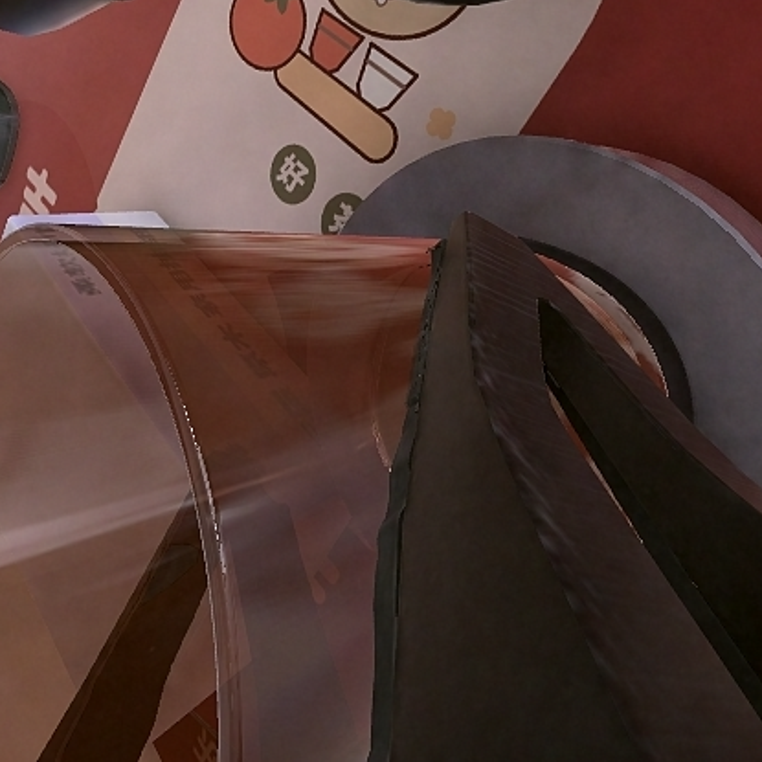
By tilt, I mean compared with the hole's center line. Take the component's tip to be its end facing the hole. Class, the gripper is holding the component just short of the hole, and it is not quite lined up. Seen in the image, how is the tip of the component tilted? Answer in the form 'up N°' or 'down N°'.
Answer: down 3°
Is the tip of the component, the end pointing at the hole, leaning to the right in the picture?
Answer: Yes
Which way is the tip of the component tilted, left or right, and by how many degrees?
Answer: Right, 7 degrees
